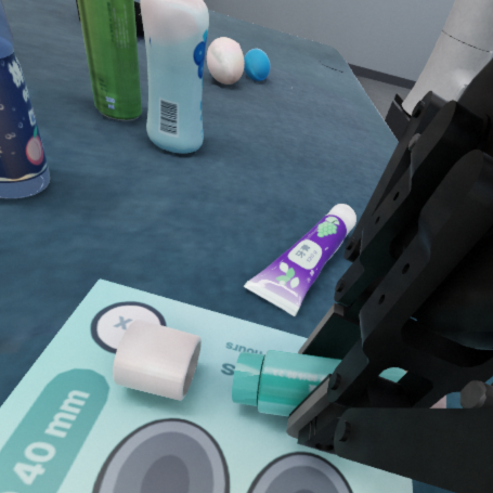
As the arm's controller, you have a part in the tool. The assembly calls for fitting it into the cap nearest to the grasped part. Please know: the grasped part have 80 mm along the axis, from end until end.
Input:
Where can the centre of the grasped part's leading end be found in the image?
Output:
(238, 377)
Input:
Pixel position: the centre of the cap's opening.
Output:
(192, 368)
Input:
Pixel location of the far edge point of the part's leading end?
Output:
(242, 377)
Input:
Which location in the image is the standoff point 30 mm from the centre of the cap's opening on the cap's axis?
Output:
(266, 388)
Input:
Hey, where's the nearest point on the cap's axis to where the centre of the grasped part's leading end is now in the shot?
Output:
(237, 380)
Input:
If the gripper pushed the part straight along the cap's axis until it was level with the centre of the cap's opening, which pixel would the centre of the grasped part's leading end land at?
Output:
(194, 365)
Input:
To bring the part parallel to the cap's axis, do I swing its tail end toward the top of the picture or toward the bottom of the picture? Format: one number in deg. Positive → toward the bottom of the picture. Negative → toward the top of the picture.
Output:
7
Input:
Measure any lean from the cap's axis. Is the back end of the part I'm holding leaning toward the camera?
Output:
Yes.
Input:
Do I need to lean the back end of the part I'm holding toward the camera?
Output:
No.
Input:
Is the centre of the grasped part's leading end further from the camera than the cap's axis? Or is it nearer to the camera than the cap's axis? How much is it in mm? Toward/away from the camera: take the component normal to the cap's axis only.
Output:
Hard to tell from this view: somewhere between 5.0 mm nearer and 9.0 mm further. A closer look or another angle would help.
